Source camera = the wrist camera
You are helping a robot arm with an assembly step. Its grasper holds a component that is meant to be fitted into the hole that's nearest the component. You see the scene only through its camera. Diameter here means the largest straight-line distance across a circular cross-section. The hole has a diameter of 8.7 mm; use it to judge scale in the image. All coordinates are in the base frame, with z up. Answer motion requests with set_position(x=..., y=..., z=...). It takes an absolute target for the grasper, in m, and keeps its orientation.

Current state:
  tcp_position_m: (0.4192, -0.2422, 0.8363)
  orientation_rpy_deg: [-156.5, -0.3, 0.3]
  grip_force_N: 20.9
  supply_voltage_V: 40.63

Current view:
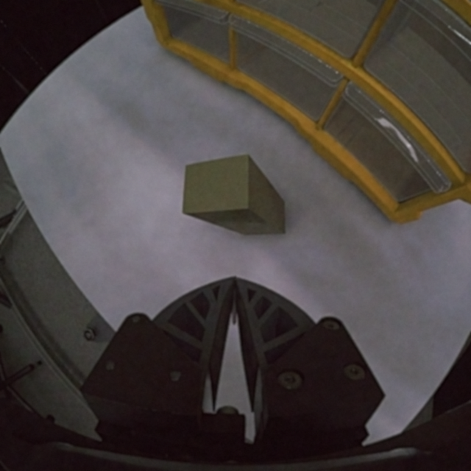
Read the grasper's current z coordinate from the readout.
0.8363 m
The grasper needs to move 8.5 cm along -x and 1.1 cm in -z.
set_position(x=0.3342, y=-0.2422, z=0.8253)
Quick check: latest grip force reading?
20.9 N
